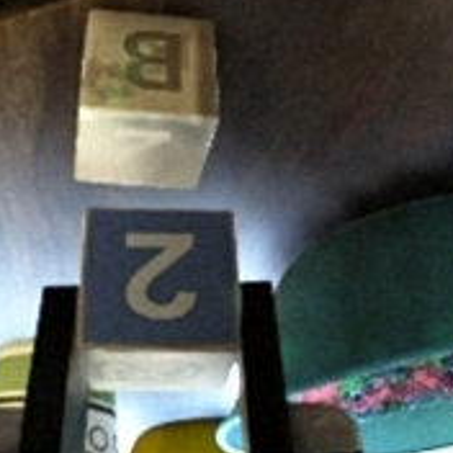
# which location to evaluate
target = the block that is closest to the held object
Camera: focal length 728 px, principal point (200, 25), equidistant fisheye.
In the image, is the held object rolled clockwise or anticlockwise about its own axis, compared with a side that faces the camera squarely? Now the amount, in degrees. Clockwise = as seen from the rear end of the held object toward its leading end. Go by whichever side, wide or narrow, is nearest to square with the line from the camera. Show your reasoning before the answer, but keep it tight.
Across its leading end, its midline runs from (87, 238) to (227, 241)
Square to the camera, that would run from (87, 239) to (227, 240)
So it's rolled about 2° clockwise
=> 2° clockwise
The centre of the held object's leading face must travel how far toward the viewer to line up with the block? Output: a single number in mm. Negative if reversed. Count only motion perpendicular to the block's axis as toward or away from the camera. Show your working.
Leading end at (157, 240), block at (142, 152)
Gap along the axis ≈ 20.1 mm
Pushed straight on, it lands at (157, 162)
Its miss has a component of 9.1 px away from the viewer
Scale that way ≈ 2.47 px/mm
Offset = 9.1 / 2.47 = 3.7 mm
=> +3.7
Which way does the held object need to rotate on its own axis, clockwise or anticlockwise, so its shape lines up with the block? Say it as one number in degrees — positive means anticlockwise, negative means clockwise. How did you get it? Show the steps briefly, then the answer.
Across its leading end, its midline runs from (87, 238) to (227, 241)
Matched to the block, that would run from (87, 235) to (226, 244)
So it's rolled about 5° anticlockwise
=> -5
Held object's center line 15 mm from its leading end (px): (157, 305)
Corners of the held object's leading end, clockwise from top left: (83, 204), (235, 207), (219, 269), (90, 267)
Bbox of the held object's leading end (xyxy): [83, 204, 235, 269]
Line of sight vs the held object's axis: 63°
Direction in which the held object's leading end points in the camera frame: [-0.03, -0.72, 0.69]
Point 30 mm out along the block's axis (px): (141, 275)
